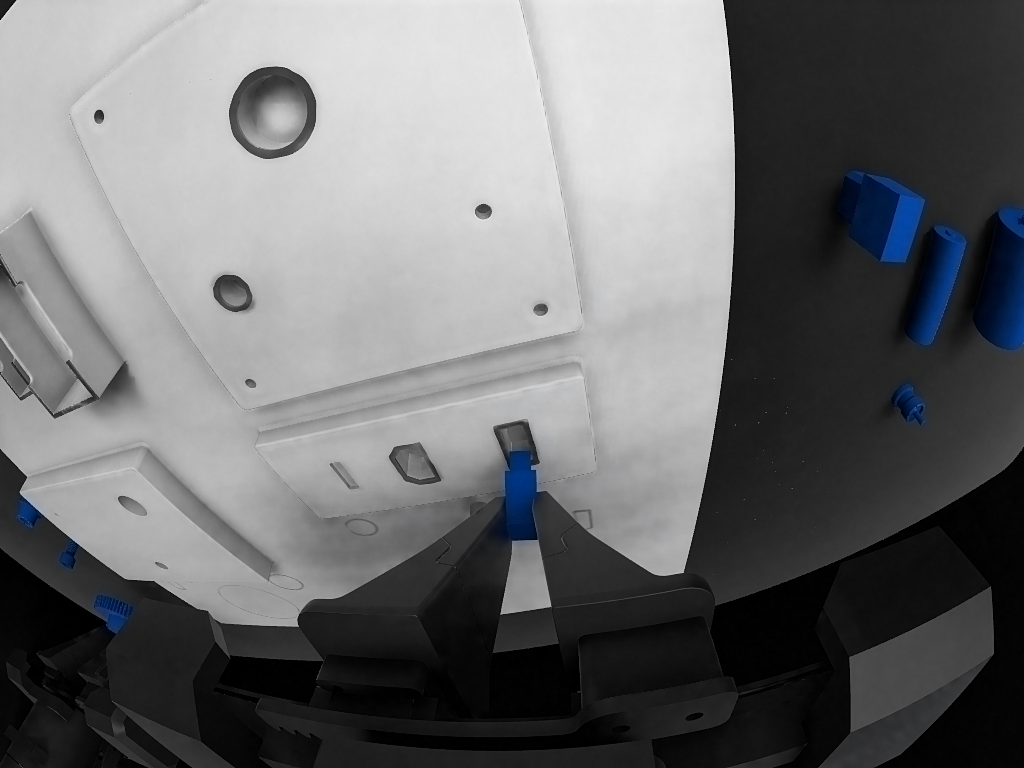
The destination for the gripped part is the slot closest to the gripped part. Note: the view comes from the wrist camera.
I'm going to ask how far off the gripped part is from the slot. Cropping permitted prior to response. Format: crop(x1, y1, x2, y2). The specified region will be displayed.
crop(410, 400, 570, 560)
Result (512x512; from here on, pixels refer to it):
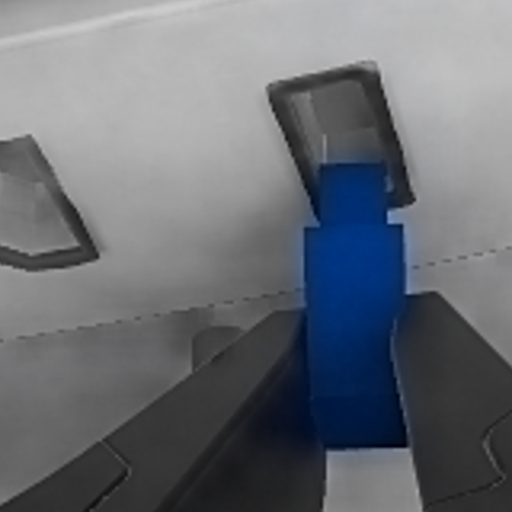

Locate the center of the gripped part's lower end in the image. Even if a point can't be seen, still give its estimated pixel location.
(355, 220)

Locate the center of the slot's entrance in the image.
(344, 147)

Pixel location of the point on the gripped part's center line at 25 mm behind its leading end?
(359, 414)

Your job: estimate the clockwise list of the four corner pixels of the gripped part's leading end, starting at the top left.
(319, 164), (385, 161), (387, 272), (327, 274)

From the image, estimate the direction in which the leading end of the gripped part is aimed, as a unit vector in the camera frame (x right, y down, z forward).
[0.00, -0.63, 0.78]

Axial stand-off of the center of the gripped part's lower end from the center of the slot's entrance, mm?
2.4 mm

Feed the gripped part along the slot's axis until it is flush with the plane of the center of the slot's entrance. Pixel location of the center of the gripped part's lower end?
(353, 203)

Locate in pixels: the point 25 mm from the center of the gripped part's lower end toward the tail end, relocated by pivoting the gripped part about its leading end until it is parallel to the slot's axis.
(377, 420)

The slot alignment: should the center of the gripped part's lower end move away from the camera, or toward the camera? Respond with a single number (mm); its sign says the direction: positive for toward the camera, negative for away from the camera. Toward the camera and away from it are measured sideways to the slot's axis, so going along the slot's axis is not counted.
9.6

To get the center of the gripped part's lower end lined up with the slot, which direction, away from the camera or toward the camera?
toward

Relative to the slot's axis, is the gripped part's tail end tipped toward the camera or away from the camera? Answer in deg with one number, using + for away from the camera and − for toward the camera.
-3.5

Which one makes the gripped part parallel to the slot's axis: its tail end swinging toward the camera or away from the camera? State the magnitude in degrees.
away, 3.5°

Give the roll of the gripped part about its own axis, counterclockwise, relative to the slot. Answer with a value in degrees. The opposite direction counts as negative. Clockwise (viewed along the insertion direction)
-10.2

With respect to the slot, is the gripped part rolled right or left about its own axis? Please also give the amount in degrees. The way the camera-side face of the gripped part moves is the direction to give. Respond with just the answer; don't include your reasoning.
right, 10.2°

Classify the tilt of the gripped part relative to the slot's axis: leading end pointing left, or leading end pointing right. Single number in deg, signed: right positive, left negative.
3.9

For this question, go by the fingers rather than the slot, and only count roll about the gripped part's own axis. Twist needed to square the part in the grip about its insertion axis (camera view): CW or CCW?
CCW

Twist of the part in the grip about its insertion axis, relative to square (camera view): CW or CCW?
CW

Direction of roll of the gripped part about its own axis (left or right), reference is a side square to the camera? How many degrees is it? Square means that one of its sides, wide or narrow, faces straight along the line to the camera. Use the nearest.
left, 0.9°

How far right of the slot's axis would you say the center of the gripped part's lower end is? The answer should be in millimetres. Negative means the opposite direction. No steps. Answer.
0.2

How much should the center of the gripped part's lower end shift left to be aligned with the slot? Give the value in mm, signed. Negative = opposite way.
0.2

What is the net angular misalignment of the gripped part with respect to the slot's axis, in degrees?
5.2°
